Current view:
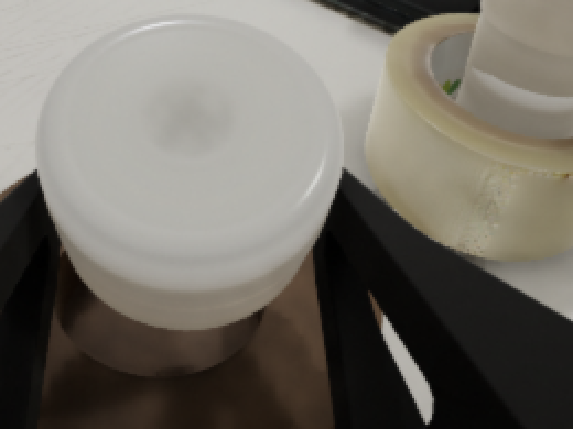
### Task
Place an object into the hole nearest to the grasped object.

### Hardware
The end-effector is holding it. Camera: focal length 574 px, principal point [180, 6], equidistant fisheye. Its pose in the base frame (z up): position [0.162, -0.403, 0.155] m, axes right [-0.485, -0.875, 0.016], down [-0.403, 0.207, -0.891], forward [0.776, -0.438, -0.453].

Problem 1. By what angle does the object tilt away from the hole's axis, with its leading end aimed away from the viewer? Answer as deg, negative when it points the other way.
18
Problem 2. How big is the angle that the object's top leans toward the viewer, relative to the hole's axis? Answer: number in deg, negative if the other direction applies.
18
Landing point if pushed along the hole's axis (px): [183, 295]
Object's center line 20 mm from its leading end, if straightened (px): [189, 137]
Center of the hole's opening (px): [159, 283]
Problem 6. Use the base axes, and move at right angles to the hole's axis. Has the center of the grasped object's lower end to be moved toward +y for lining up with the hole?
Yes
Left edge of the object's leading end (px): [61, 205]
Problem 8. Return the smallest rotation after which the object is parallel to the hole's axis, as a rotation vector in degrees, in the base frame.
[9, 15, 0]
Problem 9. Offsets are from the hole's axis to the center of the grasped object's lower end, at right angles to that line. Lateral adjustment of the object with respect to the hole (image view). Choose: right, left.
Left
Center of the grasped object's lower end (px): [186, 208]
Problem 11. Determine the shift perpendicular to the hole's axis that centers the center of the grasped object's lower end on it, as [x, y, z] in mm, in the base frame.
[6.4, 3.6, 0.0]
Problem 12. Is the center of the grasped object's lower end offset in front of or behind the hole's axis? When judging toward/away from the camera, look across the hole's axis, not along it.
In front
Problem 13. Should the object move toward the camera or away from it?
away
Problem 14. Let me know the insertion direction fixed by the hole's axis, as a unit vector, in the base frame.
[0.00, 0.00, -1.00]
